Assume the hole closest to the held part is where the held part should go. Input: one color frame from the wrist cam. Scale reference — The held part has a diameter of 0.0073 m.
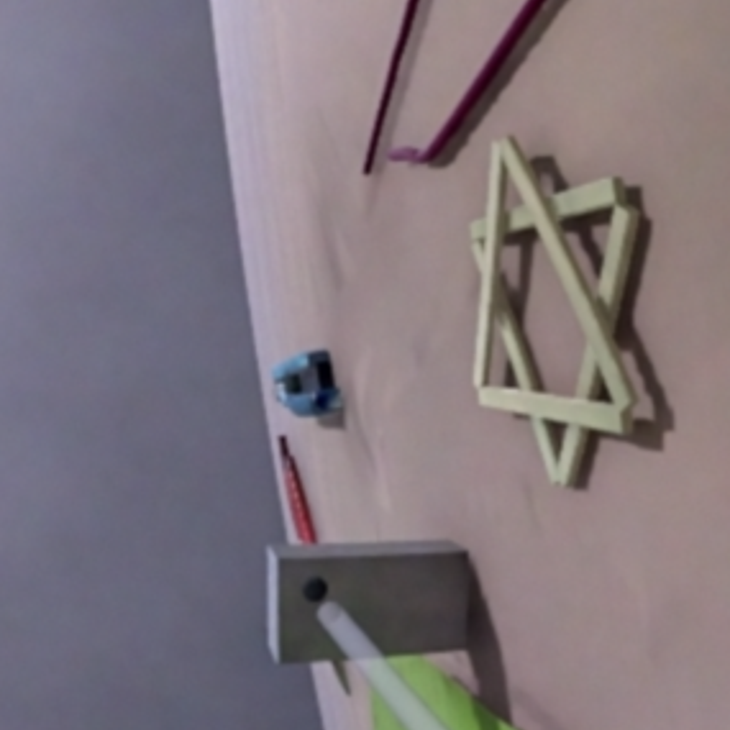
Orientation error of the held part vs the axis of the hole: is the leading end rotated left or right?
Left

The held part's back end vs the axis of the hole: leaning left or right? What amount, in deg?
Right, 7°

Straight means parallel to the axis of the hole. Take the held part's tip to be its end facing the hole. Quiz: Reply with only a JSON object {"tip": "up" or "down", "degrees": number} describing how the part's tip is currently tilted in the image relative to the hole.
{"tip": "up", "degrees": 9}

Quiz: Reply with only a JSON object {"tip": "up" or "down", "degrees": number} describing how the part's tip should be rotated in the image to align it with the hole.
{"tip": "down", "degrees": 9}

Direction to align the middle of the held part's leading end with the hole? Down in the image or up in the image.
Up

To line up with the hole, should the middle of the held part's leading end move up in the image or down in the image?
Up

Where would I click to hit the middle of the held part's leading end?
x=329, y=612

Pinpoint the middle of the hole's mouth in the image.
x=315, y=589

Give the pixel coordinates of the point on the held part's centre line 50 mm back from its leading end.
x=398, y=695

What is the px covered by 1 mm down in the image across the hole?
3.1

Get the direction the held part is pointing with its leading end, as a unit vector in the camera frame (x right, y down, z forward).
[-0.38, -0.19, 0.90]

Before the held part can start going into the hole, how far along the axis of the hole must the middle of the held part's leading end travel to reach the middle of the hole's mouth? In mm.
Unclear at this size: probably 5 to 28 mm. A closer look would settle it.

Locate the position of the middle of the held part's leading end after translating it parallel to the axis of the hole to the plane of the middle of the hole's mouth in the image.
x=324, y=605

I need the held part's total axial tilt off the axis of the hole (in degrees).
12°
